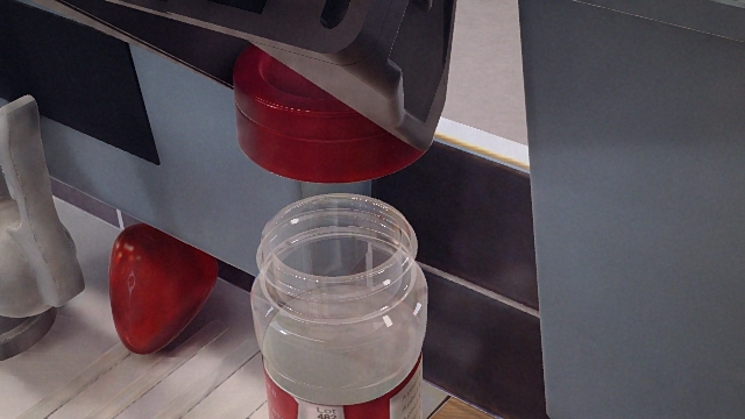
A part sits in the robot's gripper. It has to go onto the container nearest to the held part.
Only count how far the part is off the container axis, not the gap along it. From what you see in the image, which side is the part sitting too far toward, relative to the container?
The right

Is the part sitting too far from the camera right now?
No

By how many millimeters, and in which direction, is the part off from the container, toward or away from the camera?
1.2 mm toward the camera
